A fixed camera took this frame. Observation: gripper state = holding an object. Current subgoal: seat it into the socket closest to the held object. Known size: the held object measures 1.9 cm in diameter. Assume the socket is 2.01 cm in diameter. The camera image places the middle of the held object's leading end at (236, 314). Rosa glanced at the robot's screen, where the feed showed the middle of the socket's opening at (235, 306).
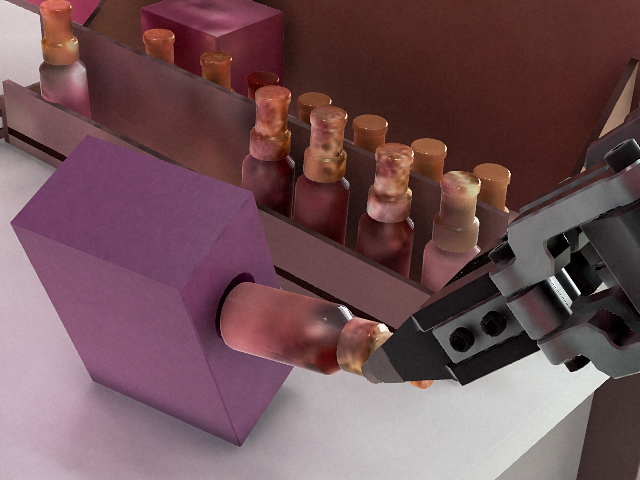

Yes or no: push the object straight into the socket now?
No. Swing the object's rear end 6 degrees down in the image and 5 degrees away from the camera, pivoting on its leading end. Move the object 1.9 mm up in the image and 4.9 mm away from the camera. Then guide it straight in.

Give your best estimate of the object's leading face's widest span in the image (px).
67 px

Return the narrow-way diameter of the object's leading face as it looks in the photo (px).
35 px

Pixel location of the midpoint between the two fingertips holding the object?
(381, 361)

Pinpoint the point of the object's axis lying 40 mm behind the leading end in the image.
(364, 347)

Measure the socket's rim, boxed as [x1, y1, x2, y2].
[215, 272, 255, 340]

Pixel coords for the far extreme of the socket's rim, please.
(251, 312)

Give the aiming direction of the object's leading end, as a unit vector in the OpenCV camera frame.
[-0.86, -0.18, 0.48]

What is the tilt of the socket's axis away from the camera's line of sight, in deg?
63 degrees

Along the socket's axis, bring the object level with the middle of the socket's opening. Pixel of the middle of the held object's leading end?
(225, 309)
